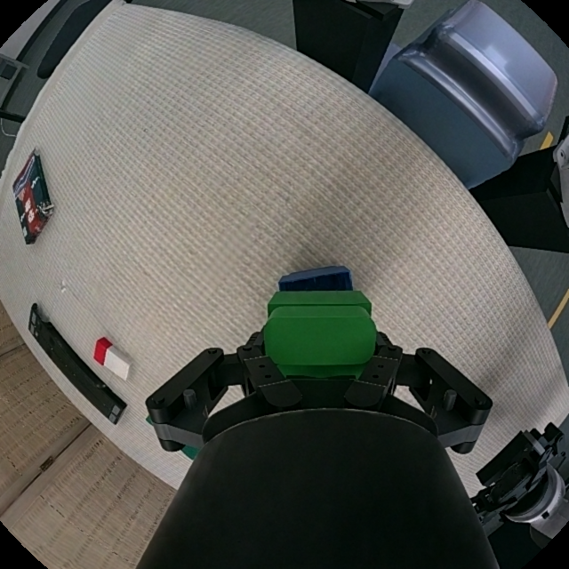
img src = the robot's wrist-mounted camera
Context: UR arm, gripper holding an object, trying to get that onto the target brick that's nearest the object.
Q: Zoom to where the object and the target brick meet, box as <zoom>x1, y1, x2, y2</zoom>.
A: <zoom>220, 230, 390, 400</zoom>
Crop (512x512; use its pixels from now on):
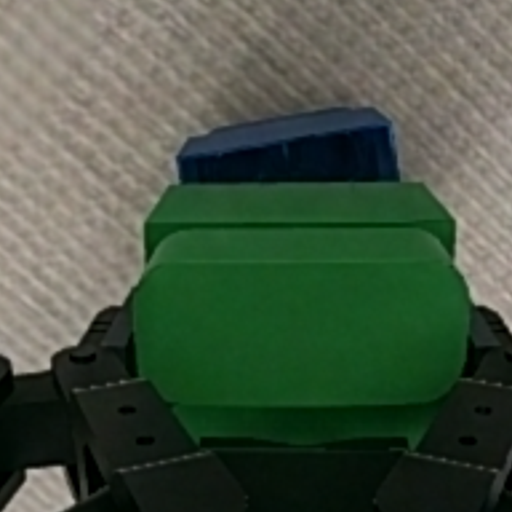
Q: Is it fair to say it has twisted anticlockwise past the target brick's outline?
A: No
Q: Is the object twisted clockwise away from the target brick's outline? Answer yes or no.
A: Yes
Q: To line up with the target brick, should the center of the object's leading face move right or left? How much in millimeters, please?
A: 3.5 mm right
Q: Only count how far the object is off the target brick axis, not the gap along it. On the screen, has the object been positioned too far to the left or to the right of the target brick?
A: It has been positioned too far to the left.
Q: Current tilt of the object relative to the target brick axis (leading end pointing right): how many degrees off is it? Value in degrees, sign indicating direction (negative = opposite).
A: 1
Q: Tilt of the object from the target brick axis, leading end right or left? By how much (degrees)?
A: 1° right
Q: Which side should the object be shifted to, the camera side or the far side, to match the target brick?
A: The camera side, 6.0 mm.
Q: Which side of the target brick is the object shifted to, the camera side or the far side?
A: The far side, 6.0 mm.
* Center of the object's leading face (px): (295, 304)
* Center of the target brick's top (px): (300, 243)
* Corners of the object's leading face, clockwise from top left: (168, 183), (423, 181), (409, 410), (177, 410)
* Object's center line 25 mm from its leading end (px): (297, 344)
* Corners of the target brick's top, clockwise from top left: (174, 155), (391, 119), (415, 324), (213, 356)
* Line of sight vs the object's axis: 21°
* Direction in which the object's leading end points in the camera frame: [0.11, -0.19, 0.98]
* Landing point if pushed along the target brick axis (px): (291, 264)
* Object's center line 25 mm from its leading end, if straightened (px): (300, 344)
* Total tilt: 1°
